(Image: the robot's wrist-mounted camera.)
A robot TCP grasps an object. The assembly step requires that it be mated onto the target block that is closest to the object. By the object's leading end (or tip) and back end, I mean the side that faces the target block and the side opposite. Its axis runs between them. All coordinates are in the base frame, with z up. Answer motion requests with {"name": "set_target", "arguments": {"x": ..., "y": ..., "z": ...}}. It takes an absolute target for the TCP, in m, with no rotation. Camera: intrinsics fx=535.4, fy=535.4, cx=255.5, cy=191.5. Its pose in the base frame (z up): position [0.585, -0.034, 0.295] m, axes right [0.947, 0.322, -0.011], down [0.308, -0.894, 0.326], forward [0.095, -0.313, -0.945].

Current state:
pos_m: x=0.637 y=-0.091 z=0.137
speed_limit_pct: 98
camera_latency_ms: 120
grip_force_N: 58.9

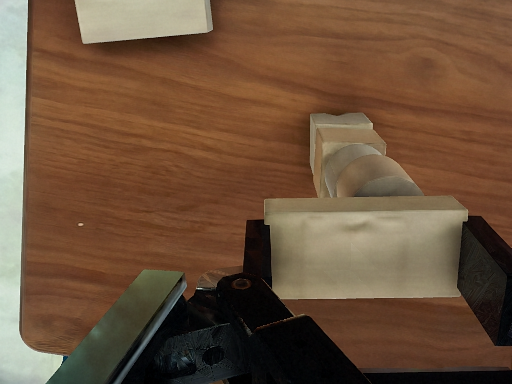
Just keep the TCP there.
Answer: {"name": "set_target", "arguments": {"x": 0.637, "y": -0.091, "z": 0.137}}

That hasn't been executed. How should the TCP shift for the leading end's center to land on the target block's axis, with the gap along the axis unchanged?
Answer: {"name": "set_target", "arguments": {"x": 0.649, "y": -0.084, "z": 0.137}}
